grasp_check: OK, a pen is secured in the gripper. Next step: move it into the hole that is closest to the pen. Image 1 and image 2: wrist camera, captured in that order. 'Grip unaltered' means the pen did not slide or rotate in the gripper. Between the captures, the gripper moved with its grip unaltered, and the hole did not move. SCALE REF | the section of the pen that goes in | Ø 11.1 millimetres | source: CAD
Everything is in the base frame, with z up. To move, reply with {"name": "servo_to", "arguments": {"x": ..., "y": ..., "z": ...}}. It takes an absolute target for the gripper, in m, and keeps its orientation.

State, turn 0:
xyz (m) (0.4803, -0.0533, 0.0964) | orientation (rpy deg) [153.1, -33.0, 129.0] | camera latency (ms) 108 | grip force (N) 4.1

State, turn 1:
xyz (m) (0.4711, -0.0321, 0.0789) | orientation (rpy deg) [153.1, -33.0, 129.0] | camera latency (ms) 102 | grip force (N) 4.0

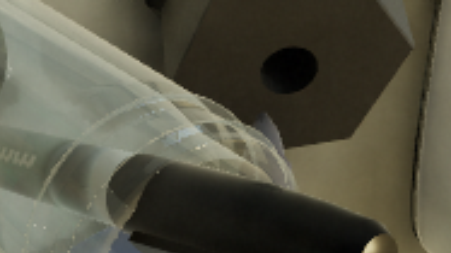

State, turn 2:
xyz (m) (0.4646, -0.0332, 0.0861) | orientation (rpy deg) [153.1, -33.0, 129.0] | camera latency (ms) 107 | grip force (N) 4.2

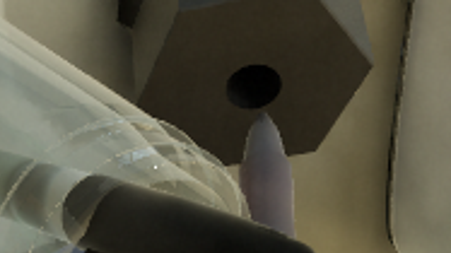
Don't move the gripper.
{"name": "servo_to", "arguments": {"x": 0.4646, "y": -0.0332, "z": 0.0861}}
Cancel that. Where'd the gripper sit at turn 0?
(0.4803, -0.0533, 0.0964)
